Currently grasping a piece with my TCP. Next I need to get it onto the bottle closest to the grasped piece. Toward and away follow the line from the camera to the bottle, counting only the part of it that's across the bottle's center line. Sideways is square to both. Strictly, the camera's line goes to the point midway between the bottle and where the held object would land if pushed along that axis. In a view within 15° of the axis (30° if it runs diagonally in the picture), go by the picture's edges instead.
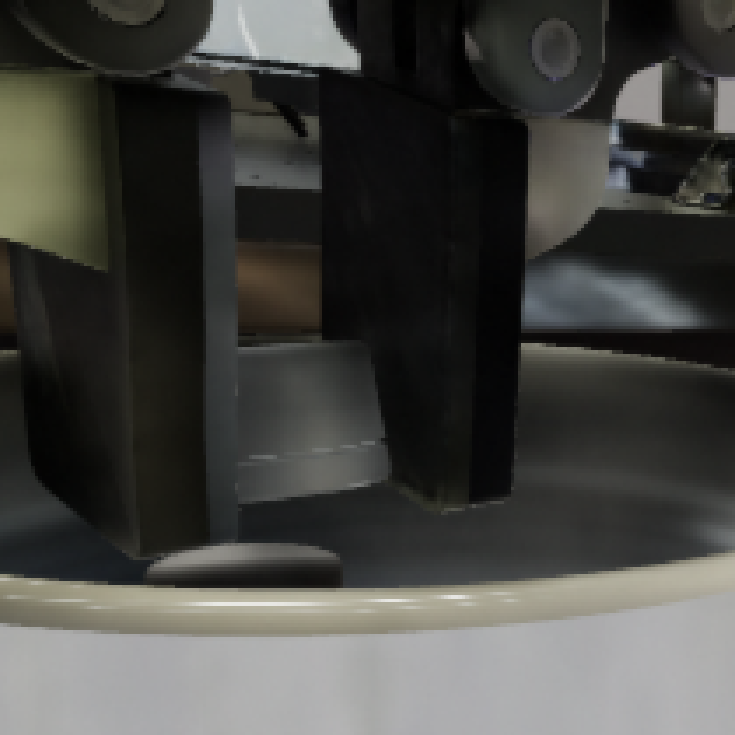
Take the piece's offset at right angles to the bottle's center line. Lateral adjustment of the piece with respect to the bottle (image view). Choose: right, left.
Left
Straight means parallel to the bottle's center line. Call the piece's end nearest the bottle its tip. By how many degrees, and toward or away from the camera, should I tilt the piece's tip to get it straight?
10 degrees, away from the camera.
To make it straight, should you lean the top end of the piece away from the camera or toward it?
toward
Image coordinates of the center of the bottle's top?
(247, 568)
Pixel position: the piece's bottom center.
(268, 489)
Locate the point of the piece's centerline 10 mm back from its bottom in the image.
(248, 384)
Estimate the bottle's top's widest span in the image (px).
197 px
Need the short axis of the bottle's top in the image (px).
53 px
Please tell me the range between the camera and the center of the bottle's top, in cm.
14.3 cm
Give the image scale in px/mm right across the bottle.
12.3
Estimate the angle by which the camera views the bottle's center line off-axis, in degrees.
72°
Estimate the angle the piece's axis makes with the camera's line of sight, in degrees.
84°
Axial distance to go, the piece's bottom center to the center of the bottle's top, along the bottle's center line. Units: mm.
7.4 mm
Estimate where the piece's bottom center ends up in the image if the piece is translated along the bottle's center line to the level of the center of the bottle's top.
(273, 561)
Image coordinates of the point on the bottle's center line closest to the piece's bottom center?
(240, 494)
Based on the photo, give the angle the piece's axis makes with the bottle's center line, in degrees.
11°
